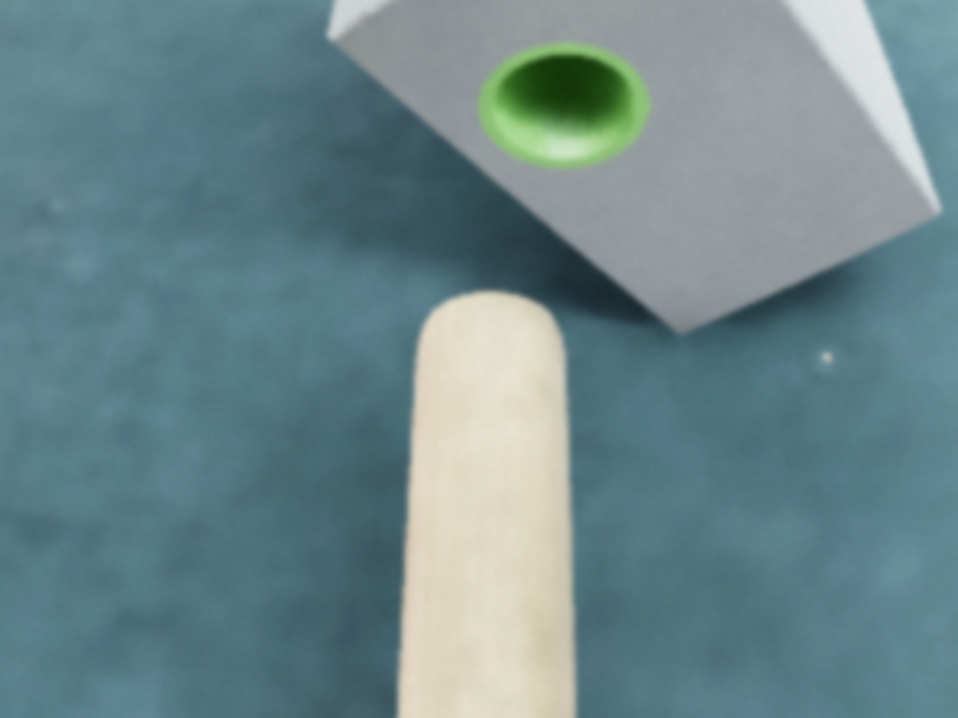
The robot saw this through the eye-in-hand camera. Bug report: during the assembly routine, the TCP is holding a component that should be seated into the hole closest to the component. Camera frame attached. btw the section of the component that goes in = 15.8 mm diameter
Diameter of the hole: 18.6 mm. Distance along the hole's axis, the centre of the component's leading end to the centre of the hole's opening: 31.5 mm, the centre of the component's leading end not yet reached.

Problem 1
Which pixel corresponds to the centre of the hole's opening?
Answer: (564, 109)
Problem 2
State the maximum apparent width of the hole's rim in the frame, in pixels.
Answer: 144 px
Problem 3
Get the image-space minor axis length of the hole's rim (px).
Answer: 105 px
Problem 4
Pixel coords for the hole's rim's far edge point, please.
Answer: (563, 159)
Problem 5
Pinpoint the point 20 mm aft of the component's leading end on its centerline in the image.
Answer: (488, 484)
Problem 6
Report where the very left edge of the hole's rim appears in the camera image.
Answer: (491, 110)
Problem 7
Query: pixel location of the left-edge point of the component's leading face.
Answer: (427, 319)
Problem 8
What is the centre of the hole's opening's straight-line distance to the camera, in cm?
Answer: 13.5 cm
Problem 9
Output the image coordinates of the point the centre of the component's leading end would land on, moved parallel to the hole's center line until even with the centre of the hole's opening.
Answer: (496, 116)
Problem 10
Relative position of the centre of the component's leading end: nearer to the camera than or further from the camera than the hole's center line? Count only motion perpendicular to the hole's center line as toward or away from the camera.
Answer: further
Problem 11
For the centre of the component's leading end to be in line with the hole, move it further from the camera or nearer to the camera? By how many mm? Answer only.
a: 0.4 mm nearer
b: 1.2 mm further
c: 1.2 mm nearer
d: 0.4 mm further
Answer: c
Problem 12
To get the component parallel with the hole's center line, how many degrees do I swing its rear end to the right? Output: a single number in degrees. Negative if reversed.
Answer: 0
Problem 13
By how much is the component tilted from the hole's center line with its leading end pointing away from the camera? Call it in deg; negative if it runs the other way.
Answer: 1
